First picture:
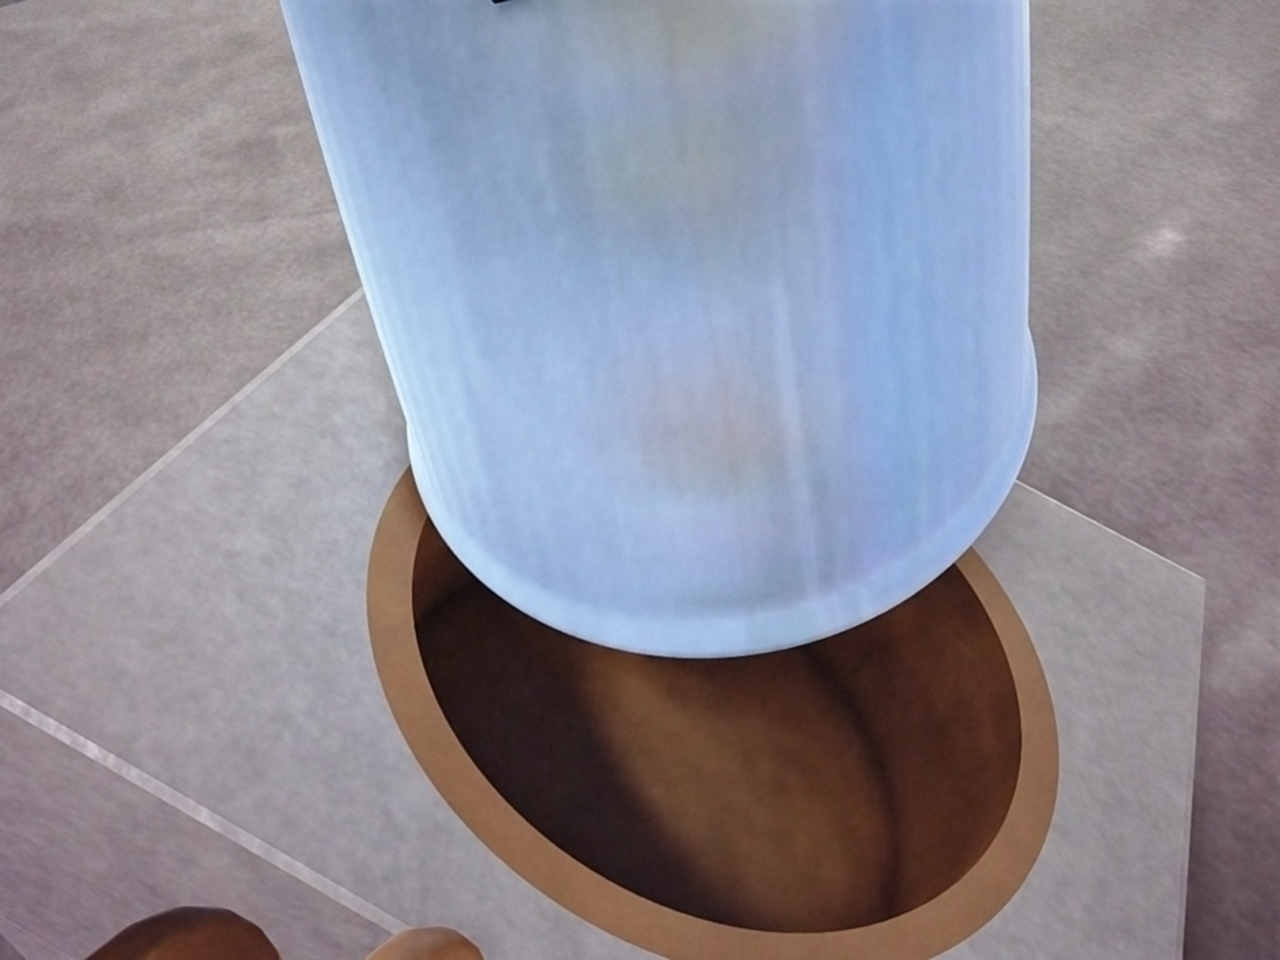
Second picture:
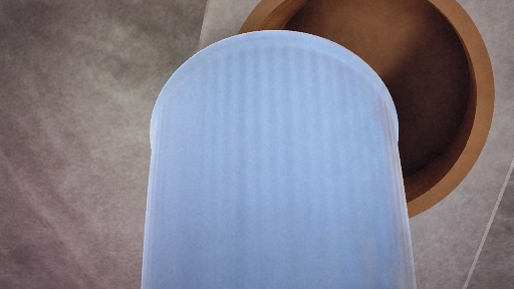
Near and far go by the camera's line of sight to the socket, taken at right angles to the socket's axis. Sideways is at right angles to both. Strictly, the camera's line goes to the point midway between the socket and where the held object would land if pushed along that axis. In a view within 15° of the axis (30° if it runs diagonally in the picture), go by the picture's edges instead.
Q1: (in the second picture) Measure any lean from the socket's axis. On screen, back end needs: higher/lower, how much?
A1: Higher, 23.2°
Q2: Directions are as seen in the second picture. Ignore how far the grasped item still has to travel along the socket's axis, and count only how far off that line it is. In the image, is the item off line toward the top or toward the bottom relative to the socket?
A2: Toward the bottom
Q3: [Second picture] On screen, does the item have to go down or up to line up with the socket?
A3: Up
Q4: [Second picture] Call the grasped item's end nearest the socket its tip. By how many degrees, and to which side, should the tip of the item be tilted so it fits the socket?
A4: 15.1° to the right
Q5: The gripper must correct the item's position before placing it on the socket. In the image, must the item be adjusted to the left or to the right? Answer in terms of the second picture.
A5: To the right
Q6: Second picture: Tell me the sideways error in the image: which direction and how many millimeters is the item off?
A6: Left, 22.5 mm
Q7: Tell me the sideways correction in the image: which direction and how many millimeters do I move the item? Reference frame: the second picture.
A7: Right, 22.5 mm
